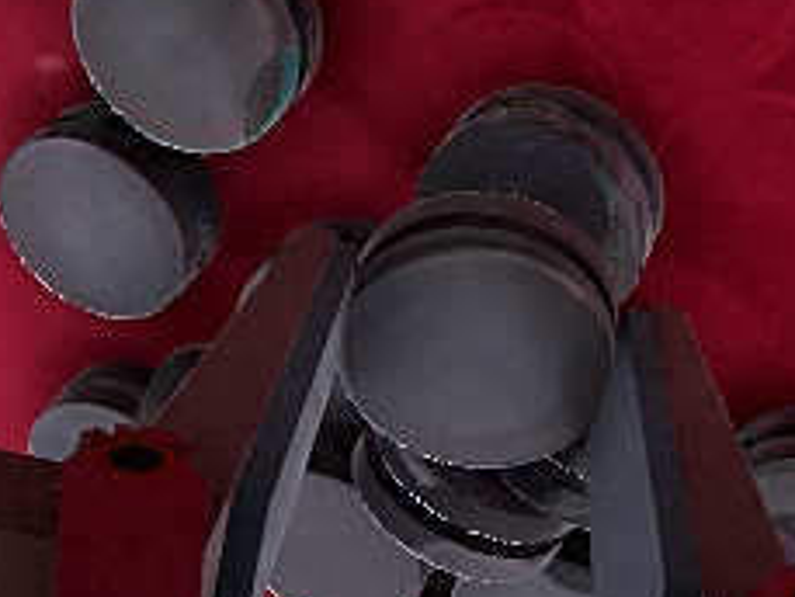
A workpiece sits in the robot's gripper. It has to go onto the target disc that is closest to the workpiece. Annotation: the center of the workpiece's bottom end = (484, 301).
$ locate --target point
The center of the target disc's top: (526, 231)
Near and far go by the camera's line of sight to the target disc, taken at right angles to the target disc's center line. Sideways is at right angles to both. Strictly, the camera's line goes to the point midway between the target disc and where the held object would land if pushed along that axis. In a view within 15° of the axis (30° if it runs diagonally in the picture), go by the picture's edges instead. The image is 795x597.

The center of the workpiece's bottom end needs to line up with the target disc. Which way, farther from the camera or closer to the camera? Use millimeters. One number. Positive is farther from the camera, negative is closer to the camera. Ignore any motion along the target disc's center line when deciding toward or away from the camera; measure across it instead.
+2
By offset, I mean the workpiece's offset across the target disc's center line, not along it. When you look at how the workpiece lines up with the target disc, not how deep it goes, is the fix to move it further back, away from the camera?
Yes
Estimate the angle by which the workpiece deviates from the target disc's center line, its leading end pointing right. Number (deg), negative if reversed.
-12
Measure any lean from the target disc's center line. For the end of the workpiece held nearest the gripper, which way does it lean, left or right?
right
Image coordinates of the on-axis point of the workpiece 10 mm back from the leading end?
(475, 351)
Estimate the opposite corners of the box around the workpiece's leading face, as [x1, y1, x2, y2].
[354, 188, 617, 401]
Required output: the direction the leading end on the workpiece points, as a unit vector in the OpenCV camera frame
[0.10, -0.59, 0.80]
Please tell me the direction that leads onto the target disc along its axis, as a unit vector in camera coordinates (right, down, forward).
[0.31, -0.53, 0.79]
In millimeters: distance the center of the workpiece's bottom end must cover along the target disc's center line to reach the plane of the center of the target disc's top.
21 mm
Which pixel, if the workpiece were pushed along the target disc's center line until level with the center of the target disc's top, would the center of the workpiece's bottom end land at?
(532, 219)
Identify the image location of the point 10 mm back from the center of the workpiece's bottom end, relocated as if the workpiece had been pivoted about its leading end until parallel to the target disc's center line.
(458, 346)
